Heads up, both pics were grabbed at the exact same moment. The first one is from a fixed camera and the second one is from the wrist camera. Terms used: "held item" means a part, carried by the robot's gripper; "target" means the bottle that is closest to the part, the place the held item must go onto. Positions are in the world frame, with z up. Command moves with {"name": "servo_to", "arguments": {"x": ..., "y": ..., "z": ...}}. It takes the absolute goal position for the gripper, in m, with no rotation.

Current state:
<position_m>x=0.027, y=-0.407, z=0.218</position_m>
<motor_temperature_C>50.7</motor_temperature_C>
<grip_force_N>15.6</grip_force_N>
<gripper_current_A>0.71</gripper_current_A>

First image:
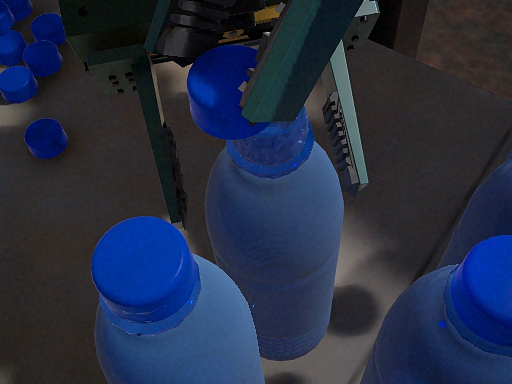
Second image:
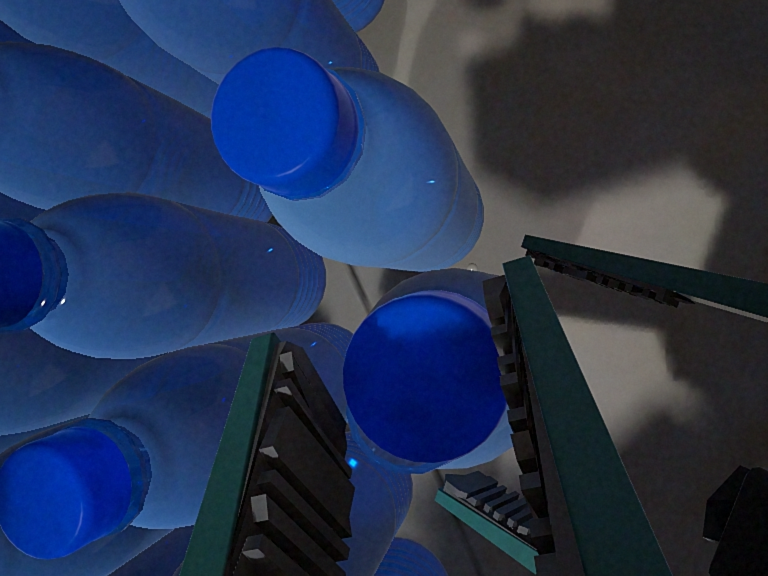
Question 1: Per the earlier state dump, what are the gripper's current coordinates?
x=0.027, y=-0.407, z=0.218
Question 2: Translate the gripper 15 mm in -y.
{"name": "servo_to", "arguments": {"x": 0.027, "y": -0.422, "z": 0.218}}
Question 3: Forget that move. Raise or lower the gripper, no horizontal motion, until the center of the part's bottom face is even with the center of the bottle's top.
{"name": "servo_to", "arguments": {"x": 0.027, "y": -0.407, "z": 0.216}}
